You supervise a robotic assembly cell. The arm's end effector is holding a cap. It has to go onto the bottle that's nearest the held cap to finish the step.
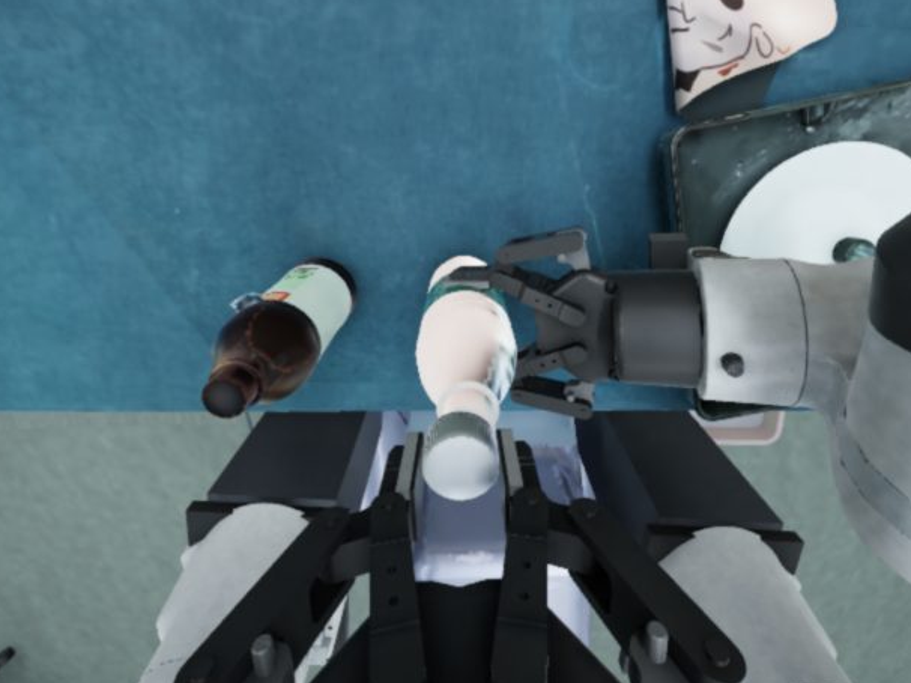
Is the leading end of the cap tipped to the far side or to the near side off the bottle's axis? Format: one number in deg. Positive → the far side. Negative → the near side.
1
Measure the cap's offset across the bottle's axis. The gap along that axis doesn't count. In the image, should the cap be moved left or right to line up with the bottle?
Right
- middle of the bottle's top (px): [468, 429]
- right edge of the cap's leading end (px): [496, 442]
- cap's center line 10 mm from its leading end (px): [460, 457]
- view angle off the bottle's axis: 35 degrees
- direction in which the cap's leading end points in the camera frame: [-0.01, -0.23, 0.97]
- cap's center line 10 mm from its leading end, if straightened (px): [460, 457]
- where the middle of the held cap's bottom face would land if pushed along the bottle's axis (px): [460, 428]
